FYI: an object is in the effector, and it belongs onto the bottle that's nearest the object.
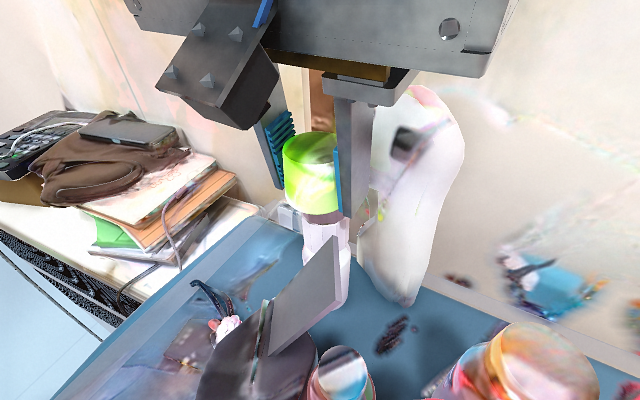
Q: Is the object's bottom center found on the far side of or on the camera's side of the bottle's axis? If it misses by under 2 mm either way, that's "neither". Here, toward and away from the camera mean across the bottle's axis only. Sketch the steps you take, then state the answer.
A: Bottom at (317, 193), bottle at (324, 208)
Gap along the axis ≈ 19.8 mm
Pushed straight on, it lands at (318, 215)
Its miss has a component of 6.3 px towards the camera
Scale that way ≈ 1.0 px/mm
Offset = 6.3 / 1.0 = 6.3 mm
=> camera's side
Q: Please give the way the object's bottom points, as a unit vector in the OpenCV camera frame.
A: [0.03, 0.75, 0.66]
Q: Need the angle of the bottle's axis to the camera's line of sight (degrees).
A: 47°
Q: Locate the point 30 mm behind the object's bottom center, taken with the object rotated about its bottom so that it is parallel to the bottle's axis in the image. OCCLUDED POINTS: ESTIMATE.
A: (315, 152)
